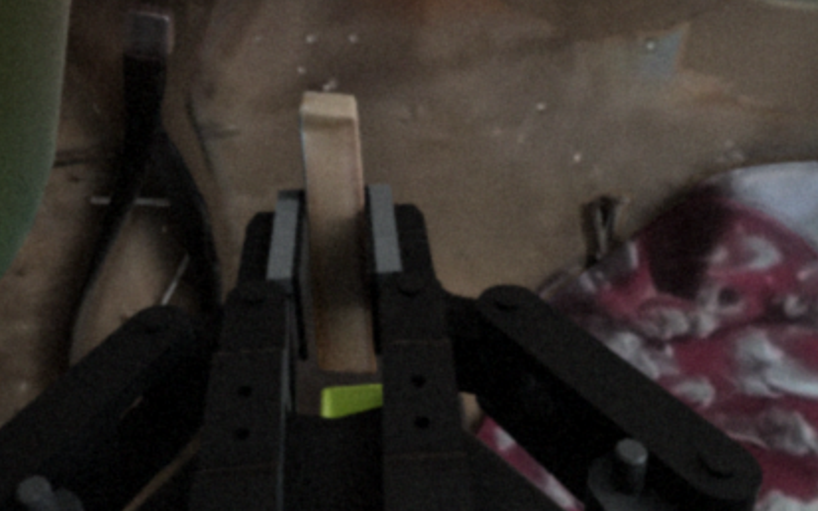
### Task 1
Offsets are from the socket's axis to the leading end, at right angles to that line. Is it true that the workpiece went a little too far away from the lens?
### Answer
Yes
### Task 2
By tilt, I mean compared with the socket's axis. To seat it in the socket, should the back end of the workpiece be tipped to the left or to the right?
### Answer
left
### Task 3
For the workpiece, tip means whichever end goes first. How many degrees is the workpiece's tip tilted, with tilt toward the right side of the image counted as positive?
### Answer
-5.8°
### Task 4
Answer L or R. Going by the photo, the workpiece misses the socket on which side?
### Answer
L
